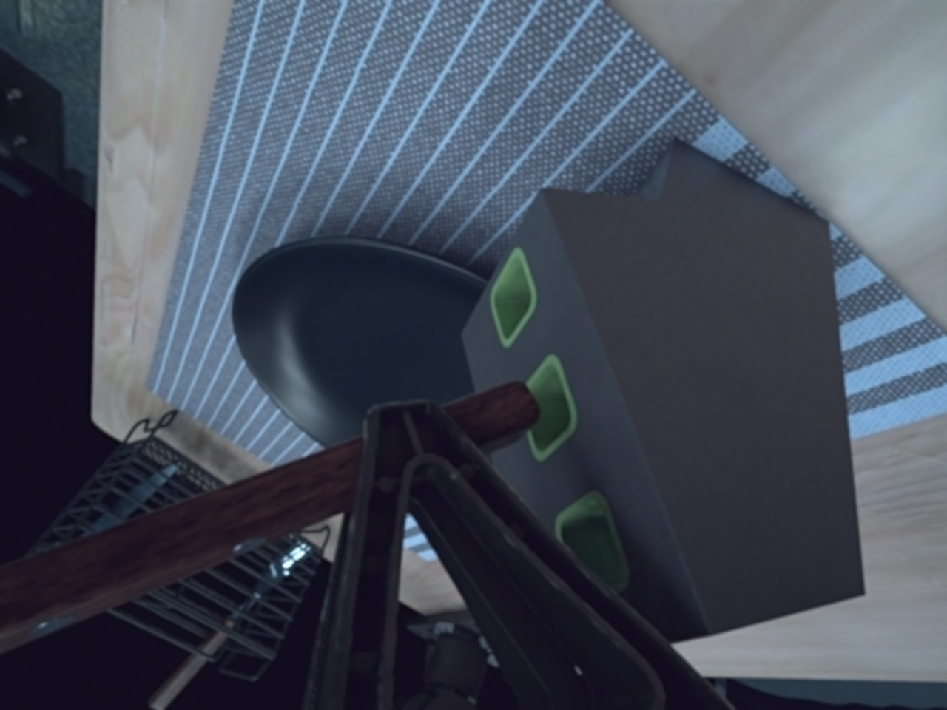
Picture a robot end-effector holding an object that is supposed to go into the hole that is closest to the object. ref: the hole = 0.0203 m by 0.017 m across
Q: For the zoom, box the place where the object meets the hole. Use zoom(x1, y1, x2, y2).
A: zoom(370, 290, 630, 550)
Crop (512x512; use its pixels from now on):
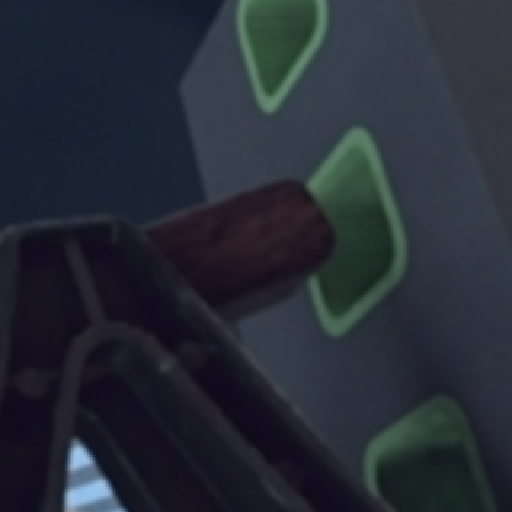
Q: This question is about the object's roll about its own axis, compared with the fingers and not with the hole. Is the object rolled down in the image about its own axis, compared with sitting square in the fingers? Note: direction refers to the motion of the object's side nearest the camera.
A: yes
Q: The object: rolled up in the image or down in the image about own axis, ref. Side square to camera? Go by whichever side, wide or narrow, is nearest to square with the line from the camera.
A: up
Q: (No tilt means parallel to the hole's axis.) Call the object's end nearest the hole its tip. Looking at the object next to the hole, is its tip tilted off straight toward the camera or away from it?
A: Its tip is tilted off away from the camera.
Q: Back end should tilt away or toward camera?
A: away
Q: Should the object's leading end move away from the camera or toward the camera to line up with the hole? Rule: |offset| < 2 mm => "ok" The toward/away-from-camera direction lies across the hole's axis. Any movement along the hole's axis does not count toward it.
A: away
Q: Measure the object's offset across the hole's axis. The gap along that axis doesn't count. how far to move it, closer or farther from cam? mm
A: farther, 6.8 mm
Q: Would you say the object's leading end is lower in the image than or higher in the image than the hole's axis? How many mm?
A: higher, 0.4 mm
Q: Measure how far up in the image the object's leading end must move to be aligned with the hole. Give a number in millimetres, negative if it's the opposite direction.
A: -0.4
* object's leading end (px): [301, 233]
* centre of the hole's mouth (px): [345, 234]
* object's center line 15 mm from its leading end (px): [195, 274]
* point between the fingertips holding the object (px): [46, 267]
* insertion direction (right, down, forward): [0.92, -0.01, 0.38]
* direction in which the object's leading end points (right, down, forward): [0.82, -0.25, 0.52]
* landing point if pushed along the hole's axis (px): [373, 229]
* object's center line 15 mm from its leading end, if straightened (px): [181, 239]
